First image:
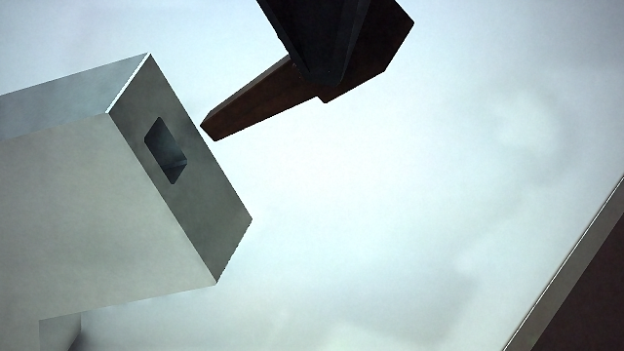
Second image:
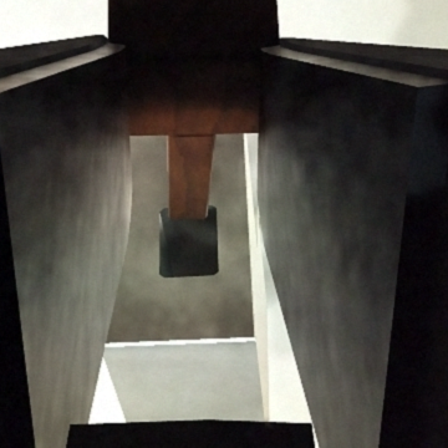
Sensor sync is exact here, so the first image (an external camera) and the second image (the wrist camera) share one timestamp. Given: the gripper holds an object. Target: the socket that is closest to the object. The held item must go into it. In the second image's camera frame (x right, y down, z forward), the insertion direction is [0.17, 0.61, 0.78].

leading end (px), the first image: (211, 127)
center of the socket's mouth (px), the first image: (166, 150)
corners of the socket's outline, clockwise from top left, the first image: (159, 115), (188, 161), (172, 186), (142, 139)
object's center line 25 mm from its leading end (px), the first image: (279, 88)
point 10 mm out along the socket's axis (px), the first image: (199, 142)
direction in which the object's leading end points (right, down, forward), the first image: [-0.64, 0.33, 0.70]
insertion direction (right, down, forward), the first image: [-0.83, 0.19, 0.53]
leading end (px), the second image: (187, 203)
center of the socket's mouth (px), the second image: (188, 240)
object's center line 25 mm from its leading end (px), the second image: (189, 142)
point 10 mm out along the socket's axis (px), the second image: (182, 207)
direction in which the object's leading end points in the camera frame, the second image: [0.07, 0.38, 0.92]
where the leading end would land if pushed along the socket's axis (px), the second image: (197, 259)
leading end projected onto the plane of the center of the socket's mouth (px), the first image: (155, 141)
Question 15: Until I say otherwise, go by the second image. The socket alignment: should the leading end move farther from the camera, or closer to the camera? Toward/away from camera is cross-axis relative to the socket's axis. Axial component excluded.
farther
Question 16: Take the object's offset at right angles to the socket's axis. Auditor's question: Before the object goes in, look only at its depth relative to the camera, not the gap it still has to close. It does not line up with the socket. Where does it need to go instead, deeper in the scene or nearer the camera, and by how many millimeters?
Deeper in the scene, 4.0 mm
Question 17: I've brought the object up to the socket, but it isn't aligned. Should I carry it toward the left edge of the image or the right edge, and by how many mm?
The left edge, 0.9 mm
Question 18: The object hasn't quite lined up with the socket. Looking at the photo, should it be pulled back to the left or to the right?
It should be pulled back to the left.
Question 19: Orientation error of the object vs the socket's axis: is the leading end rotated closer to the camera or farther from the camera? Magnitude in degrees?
16.1° farther
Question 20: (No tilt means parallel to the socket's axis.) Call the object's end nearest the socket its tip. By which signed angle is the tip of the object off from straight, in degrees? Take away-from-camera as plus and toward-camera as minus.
+16.1°
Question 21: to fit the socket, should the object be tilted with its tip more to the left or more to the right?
right
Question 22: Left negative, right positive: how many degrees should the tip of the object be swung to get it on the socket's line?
3.8°
